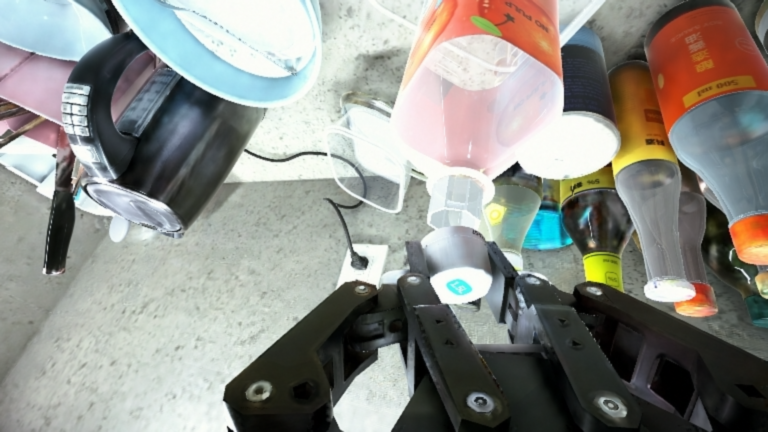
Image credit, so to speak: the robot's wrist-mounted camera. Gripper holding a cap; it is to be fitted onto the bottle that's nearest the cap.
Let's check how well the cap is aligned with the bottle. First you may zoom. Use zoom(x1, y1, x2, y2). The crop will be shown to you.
zoom(390, 180, 530, 320)
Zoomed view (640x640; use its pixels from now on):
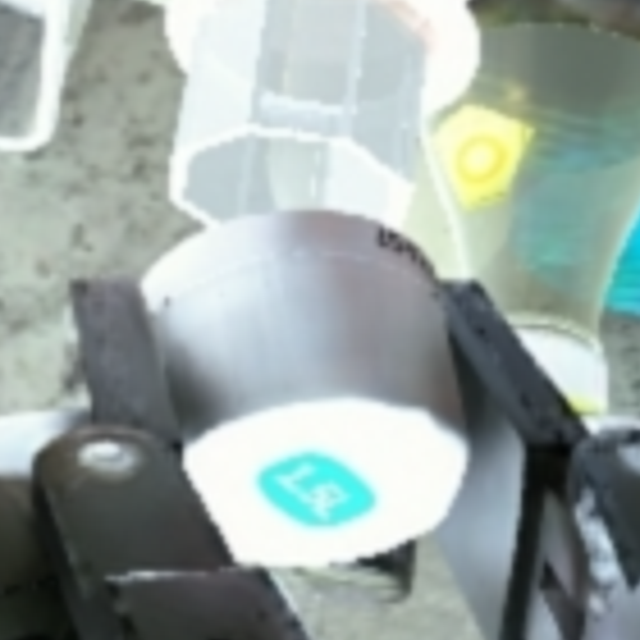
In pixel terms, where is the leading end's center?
(283, 307)
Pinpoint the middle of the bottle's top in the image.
(286, 193)
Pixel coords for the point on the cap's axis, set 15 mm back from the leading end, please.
(305, 428)
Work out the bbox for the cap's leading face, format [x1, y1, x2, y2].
[132, 207, 438, 394]
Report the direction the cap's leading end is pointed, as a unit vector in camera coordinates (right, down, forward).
[0.00, -0.72, 0.69]
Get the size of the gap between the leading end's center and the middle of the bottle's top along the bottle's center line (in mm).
9.2
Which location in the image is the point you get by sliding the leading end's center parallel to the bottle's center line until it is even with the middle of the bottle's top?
(294, 231)
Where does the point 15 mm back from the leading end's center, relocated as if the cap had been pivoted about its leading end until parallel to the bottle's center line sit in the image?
(265, 441)
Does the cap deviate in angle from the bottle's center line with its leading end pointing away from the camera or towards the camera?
Away
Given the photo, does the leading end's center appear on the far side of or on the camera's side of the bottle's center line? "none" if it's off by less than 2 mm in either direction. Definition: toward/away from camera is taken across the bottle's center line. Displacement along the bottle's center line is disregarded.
Far side
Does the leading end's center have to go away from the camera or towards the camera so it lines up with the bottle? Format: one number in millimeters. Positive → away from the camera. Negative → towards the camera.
-7.6
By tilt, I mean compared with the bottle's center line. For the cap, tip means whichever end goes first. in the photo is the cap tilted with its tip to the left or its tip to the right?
left
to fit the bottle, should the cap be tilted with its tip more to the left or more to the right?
right
